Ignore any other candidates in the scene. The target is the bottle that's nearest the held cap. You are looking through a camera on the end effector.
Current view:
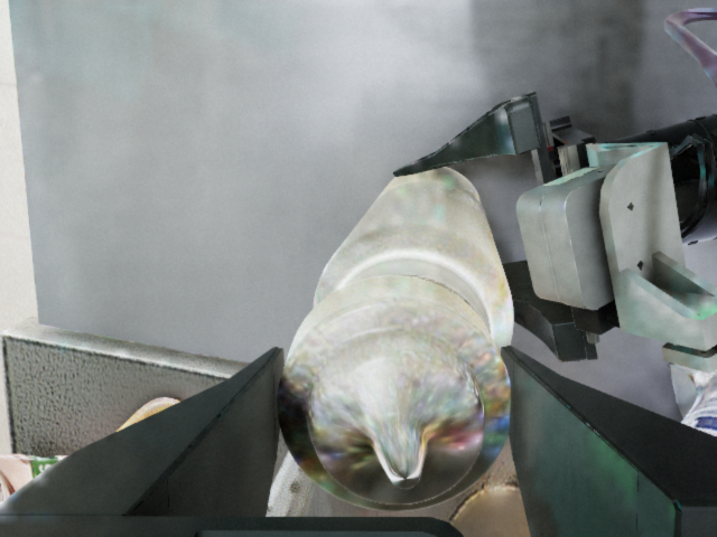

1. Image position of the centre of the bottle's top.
(404, 353)
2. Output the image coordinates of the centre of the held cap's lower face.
(392, 375)
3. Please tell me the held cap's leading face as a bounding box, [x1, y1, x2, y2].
[287, 274, 497, 465]
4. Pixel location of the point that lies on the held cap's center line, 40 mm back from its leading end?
(397, 459)
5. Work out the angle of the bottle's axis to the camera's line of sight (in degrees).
26°
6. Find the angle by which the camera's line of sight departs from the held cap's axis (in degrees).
26°
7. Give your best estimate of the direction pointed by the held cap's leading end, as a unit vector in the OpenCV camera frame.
[0.03, -0.25, 0.97]
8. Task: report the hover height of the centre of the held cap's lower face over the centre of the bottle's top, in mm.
14.2 mm
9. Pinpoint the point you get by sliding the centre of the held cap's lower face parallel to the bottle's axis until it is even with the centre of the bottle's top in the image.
(396, 352)
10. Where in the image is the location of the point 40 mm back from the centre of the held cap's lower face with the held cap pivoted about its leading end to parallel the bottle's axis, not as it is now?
(372, 465)
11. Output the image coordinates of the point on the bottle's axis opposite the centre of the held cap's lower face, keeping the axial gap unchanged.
(400, 375)
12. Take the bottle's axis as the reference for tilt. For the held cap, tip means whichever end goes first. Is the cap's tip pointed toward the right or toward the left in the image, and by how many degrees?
Toward the left, 7°
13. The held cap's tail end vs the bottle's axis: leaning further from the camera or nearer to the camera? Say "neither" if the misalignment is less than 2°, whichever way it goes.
Nearer
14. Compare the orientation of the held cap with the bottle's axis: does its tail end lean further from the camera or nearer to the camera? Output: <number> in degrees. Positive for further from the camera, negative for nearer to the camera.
-4
